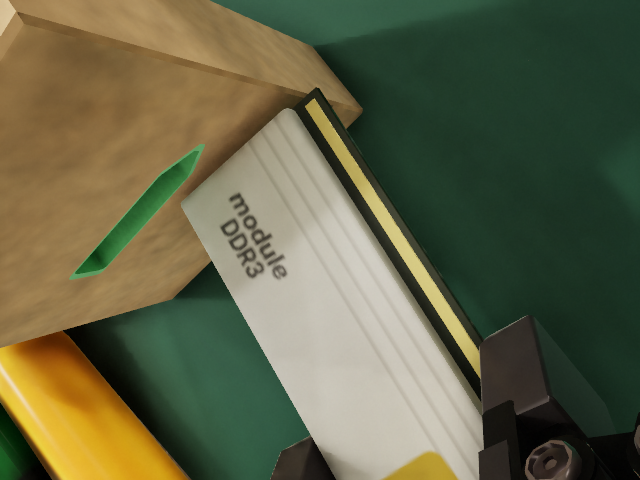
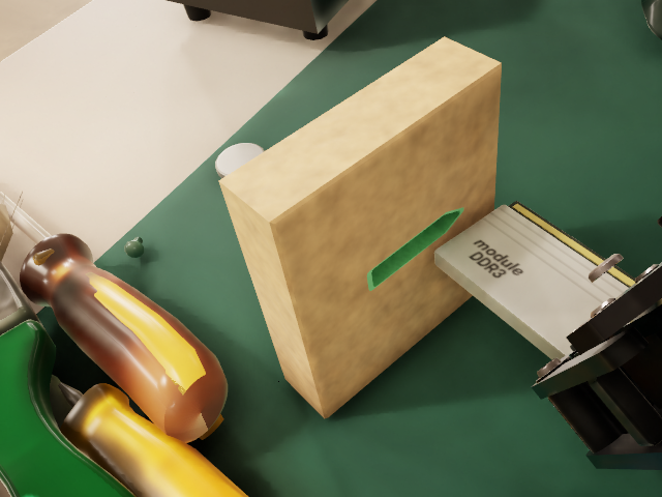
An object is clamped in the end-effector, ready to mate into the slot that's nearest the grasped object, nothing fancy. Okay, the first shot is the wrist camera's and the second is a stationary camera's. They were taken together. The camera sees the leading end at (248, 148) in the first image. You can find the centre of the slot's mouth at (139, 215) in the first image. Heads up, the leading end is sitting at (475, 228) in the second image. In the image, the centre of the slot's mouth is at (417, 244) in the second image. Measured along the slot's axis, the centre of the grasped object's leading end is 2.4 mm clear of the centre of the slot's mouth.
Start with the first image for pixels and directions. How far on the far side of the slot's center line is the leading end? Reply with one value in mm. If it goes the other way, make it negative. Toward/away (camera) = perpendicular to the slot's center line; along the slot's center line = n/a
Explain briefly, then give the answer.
The first image: leading end at (248, 148), slot at (139, 215)
The second image: leading end at (475, 228), slot at (417, 244)
Let g be the gap along the axis, d the offset away from the first image's camera, and s the offset to the right in the first image
s ≈ 20.8 mm
In the first image it looks -0.1 mm out along the axis: 0.92 g + 0.39 d - 0.04 s = -0.1
In the second image it looks -12.7 mm across the axis (down is positive): 0.89 d - 0.46 s = -12.7
Solving: g = 2.3 mm, d = -3.5 mm
Answer: -3.5

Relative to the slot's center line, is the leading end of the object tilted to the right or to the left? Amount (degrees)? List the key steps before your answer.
Leading end at (248, 148)
50 mm back along its center line: (416, 424)
If it were straight, that would be at (441, 408)
The difference has a component of 29.1 px to the left
At about 6.84 px/mm, that's 29.1 / 6.84 = 4.3 mm
Its back end leans asin(4.3 / 50) = 5° that way, so its leading end points to the right
Answer: Right, 5°
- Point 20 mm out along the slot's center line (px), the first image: (205, 314)
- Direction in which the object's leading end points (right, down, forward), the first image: [-0.51, -0.84, 0.19]
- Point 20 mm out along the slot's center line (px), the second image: (476, 286)
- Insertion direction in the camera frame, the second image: [-0.65, -0.51, 0.57]
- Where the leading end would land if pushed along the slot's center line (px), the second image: (469, 224)
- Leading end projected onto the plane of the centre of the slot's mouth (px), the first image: (240, 137)

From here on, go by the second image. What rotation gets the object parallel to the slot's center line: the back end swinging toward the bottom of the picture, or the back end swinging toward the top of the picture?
Up

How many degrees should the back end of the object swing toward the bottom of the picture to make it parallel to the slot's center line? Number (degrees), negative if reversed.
-3
